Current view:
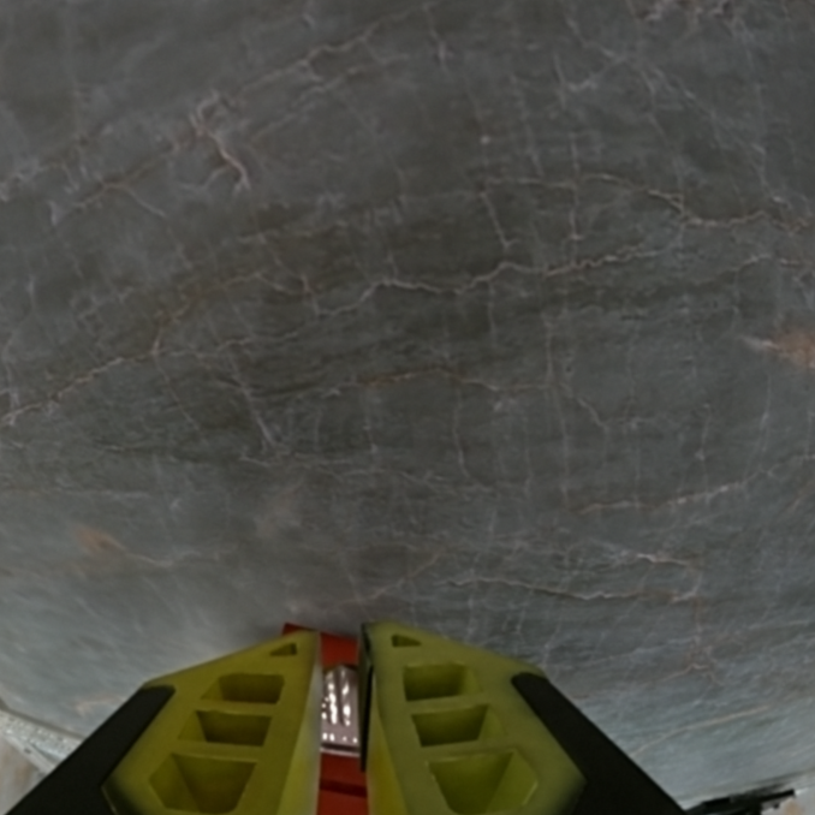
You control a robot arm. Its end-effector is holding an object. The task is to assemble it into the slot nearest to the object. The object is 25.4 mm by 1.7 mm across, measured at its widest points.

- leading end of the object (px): (345, 752)
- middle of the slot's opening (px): (331, 785)
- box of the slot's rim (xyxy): [288, 771, 373, 799]
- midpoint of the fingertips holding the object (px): (340, 644)
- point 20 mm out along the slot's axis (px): (347, 770)
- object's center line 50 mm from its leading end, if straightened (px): (407, 676)
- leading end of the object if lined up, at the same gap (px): (352, 765)
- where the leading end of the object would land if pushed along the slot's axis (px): (326, 774)

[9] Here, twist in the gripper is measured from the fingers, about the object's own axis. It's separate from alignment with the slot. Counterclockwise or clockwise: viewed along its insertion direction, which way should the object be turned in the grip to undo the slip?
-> It should be turned counterclockwise in the grip.

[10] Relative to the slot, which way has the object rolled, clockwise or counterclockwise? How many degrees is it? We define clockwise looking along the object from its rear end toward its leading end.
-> clockwise, 1°

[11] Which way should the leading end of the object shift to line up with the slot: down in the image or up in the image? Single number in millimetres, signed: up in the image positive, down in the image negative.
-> -4.0

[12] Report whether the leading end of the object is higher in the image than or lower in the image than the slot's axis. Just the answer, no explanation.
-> higher

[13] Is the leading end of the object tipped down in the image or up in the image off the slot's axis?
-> down

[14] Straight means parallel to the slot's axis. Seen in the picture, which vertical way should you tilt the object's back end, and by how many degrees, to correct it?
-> Down, 2°

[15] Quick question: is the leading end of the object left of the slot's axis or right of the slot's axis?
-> left

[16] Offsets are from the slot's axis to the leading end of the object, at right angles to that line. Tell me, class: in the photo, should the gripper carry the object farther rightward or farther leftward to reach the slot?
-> It should carry it farther rightward.
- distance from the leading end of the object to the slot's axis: 4.4 mm
